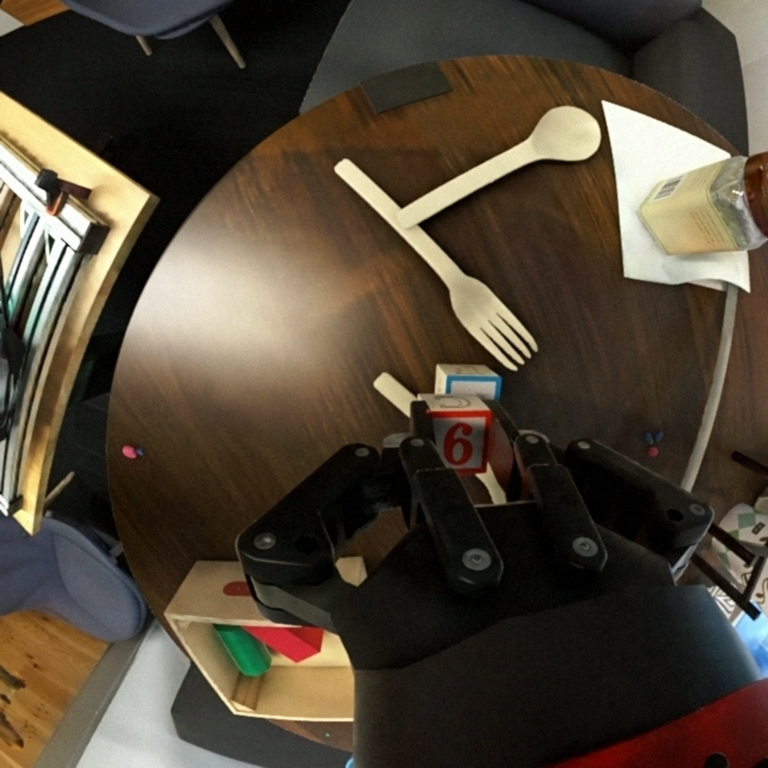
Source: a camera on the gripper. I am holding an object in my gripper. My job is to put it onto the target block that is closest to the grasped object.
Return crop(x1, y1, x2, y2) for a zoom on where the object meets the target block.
crop(360, 340, 580, 560)
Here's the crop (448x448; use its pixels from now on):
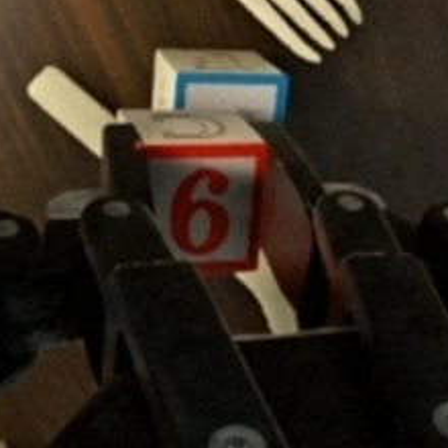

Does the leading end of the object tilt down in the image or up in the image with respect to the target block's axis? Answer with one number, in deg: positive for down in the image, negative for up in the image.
0

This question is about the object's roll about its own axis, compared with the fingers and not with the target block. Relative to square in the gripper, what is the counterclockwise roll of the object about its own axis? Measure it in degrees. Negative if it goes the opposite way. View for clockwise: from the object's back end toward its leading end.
0

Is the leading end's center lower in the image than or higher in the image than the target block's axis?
lower

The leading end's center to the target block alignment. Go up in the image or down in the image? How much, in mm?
8.9 mm up

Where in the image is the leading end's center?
x=173, y=166

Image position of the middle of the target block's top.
x=228, y=129

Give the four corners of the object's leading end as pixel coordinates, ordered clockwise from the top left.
x=117, y=108, x=234, y=108, x=226, y=221, x=114, y=223

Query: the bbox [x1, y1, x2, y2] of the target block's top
[166, 72, 289, 183]

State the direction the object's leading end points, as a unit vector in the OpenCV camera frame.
[0.00, -0.22, 0.98]

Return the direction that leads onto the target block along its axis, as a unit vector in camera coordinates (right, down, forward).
[0.00, -0.22, 0.98]

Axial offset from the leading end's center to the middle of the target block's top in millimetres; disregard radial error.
1.7 mm

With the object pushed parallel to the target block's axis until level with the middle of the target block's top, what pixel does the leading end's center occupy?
x=172, y=164

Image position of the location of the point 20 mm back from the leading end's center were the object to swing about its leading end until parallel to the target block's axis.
x=188, y=195

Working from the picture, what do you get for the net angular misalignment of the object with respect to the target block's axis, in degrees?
0
